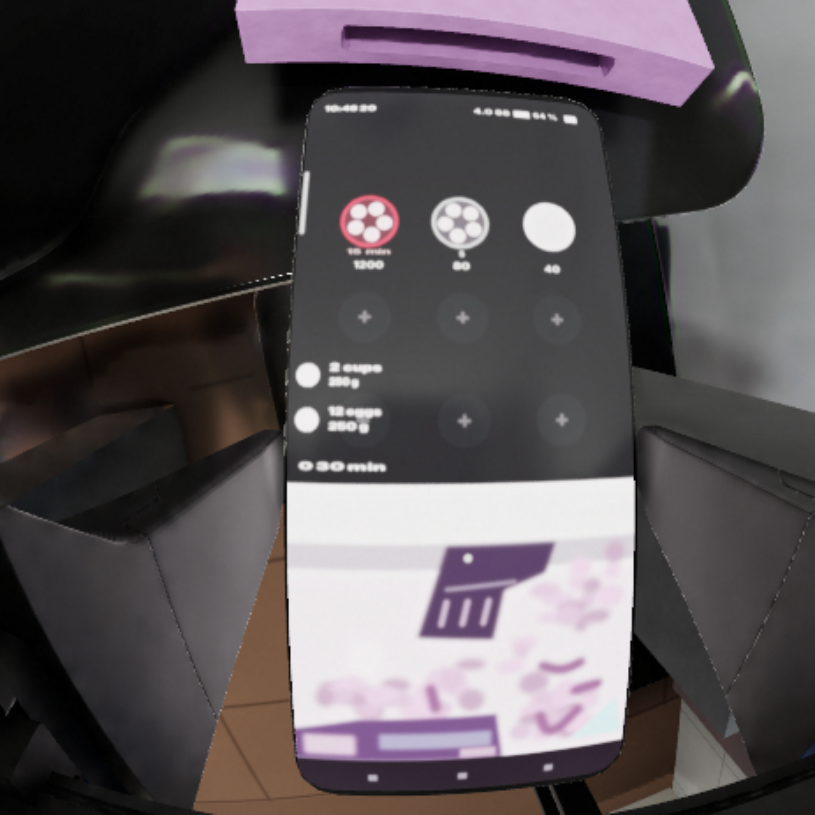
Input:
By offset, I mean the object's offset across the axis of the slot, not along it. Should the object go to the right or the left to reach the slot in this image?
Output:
The right

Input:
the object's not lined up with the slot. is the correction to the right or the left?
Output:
to the right

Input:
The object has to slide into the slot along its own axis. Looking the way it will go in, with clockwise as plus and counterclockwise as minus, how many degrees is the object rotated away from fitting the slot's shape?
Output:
-4°

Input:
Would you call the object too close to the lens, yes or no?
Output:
No
